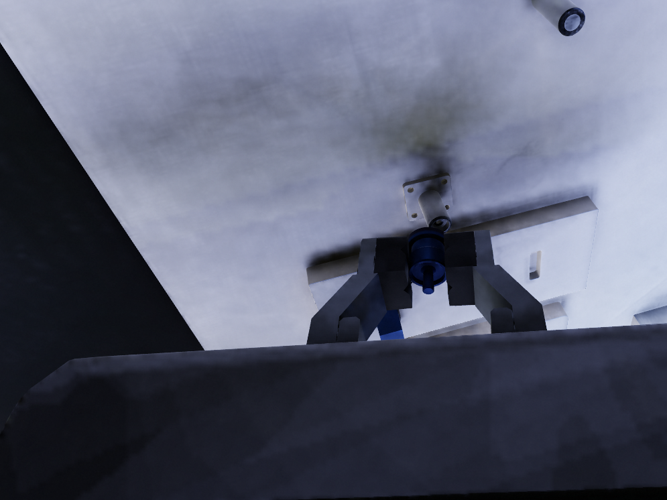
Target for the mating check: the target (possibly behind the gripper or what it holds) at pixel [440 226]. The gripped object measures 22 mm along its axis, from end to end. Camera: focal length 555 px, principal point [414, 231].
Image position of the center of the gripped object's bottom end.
[428, 241]
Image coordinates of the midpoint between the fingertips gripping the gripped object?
[427, 245]
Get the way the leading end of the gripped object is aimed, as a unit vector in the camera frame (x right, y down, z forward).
[0.01, -0.68, 0.73]
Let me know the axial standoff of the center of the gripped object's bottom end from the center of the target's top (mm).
6.4 mm
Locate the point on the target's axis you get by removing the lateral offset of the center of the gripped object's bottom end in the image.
[445, 238]
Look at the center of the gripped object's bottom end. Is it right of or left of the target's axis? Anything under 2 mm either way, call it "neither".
left
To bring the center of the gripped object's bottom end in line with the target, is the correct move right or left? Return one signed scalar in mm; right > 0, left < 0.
+5.9
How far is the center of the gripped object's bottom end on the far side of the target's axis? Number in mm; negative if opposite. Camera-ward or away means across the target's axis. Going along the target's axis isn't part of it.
-1.9
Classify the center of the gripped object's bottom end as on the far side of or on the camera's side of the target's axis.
camera's side
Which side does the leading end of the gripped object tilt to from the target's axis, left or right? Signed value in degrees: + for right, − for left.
+14
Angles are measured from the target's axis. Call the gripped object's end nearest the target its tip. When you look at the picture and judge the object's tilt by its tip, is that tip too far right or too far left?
The tip is too far right.
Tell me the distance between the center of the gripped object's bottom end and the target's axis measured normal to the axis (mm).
6.2 mm
